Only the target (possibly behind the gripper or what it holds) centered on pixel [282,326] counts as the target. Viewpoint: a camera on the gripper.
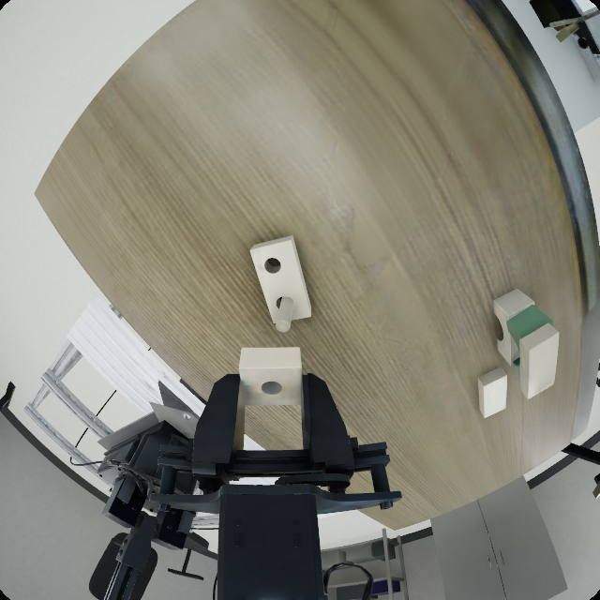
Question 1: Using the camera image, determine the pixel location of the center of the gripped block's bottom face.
(271, 367)
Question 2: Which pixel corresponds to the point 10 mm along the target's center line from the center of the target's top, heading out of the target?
(281, 335)
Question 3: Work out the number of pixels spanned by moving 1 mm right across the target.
1.6
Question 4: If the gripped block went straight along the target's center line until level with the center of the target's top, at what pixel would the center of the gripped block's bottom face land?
(278, 333)
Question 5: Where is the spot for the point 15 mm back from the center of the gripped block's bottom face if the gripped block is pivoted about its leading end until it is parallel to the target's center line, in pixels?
(268, 385)
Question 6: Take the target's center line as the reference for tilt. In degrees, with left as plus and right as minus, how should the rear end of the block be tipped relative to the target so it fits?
+7.2°
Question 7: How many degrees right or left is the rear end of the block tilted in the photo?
7.2° right.
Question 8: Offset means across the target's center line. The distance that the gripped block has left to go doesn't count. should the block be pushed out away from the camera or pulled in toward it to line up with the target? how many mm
pulled in toward the camera, 5.9 mm
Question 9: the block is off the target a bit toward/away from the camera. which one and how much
away, 5.9 mm
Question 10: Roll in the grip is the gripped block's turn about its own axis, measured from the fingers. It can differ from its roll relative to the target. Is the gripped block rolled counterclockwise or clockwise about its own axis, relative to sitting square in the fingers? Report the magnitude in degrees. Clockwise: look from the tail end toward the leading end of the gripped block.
counterclockwise, 0.1°
